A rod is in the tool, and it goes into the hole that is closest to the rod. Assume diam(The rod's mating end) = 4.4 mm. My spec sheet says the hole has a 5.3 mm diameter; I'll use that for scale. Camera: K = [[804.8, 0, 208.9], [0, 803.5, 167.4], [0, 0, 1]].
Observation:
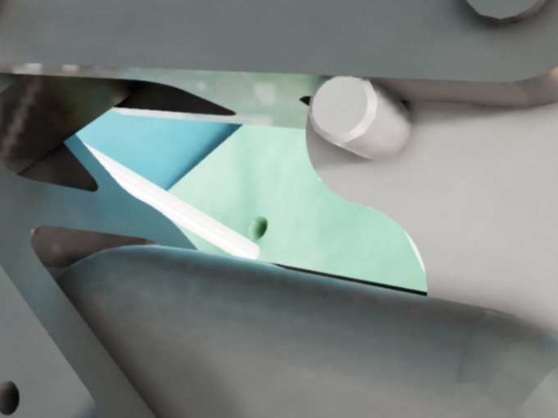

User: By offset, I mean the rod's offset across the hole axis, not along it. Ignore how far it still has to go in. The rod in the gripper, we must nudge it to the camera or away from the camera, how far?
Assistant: Away from the camera, 3.0 mm.

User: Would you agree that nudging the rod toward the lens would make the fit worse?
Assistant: Yes

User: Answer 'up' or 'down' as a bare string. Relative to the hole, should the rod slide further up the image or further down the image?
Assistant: up

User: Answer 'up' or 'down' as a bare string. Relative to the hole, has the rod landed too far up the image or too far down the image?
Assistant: down

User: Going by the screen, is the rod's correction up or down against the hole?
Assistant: The correction is up on the screen.

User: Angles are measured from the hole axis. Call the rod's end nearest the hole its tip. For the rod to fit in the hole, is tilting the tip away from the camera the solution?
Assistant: Yes

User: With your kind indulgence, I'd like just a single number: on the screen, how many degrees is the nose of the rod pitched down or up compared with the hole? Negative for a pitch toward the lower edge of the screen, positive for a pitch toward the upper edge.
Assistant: -2.7°

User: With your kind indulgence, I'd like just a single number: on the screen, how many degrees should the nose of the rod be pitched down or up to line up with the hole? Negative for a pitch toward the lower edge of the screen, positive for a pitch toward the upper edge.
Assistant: +2.7°
